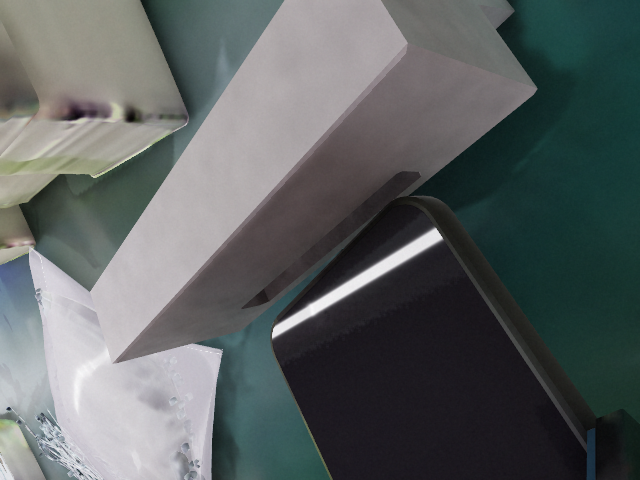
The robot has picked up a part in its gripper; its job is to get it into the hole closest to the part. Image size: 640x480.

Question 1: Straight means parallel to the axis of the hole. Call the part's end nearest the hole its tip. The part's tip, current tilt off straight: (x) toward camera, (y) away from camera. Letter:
y
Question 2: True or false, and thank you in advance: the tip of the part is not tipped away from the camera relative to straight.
False
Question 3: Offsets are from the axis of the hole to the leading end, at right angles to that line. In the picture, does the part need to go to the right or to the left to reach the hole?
It needs to go to the left.
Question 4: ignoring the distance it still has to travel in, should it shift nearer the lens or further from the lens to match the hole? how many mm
further from the lens, 2 mm
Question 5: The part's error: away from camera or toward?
Toward the camera.
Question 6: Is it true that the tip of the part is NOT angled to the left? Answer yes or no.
no
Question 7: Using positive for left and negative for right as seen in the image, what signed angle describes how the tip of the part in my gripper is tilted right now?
3.1°
